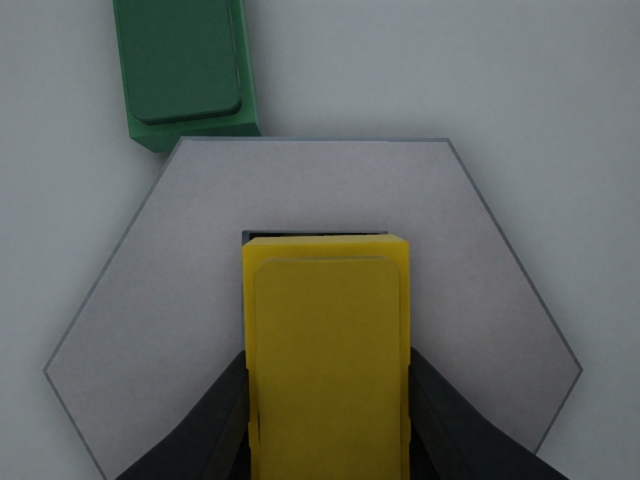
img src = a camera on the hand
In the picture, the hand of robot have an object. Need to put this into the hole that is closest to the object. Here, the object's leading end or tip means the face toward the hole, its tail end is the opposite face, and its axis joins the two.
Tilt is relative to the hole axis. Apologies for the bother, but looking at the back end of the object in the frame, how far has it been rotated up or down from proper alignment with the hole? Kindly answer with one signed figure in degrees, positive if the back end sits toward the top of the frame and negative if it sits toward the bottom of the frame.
-6°
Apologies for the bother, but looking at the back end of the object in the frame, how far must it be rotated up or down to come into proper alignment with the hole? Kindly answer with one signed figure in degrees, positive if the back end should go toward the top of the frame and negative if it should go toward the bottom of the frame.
+6°
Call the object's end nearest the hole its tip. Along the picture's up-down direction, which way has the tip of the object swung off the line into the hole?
Upward
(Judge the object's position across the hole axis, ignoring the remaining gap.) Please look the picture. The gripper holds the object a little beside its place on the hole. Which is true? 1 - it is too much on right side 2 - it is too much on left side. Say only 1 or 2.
1
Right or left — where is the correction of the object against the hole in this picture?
Left
